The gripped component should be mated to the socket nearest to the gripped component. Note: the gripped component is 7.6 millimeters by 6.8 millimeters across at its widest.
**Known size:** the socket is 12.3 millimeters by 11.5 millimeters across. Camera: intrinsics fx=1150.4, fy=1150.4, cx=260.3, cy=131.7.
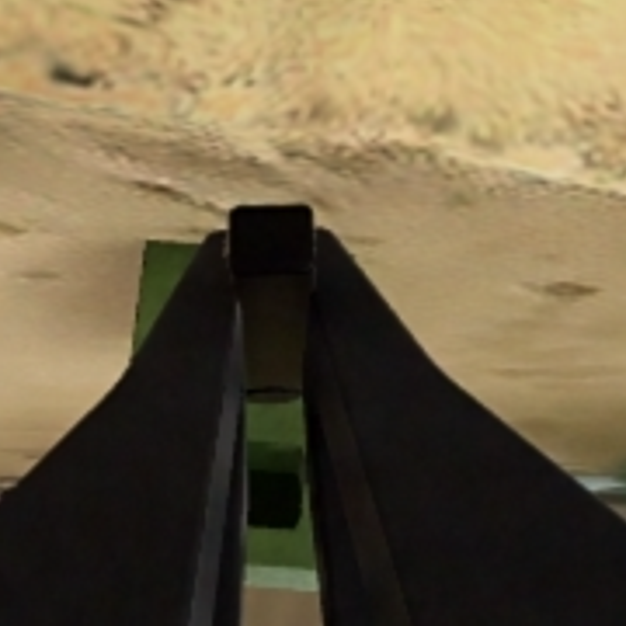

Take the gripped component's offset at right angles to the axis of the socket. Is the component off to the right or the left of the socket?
It's off to the right.
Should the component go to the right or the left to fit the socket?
It should go to the left.
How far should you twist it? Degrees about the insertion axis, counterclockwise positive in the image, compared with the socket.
-6
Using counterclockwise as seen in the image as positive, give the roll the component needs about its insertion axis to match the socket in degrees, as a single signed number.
-6
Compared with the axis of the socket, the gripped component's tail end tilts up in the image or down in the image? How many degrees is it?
1 degree up
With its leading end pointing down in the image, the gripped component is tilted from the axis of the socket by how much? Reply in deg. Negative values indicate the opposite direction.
1
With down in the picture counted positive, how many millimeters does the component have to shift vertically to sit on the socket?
8 mm
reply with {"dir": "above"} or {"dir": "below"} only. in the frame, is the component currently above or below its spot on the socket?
{"dir": "above"}
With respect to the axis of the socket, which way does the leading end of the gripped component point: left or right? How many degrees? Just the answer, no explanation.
0 degrees
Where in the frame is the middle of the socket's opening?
(259, 483)
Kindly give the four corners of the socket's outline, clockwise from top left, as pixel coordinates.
(219, 437), (307, 444), (301, 531), (211, 523)
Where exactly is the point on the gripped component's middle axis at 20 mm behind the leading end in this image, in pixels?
(274, 328)
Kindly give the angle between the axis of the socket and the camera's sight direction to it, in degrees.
8
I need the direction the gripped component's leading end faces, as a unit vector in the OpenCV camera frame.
[0.02, 0.43, 0.90]
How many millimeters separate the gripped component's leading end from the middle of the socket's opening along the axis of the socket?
Can't tell exactly when looking along the axis: roughly 29 to 47 mm. A side view would settle it.
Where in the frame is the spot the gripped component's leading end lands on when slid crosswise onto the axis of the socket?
(255, 443)
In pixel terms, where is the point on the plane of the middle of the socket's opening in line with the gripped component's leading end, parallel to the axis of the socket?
(275, 426)
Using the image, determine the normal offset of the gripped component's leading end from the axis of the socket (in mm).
8
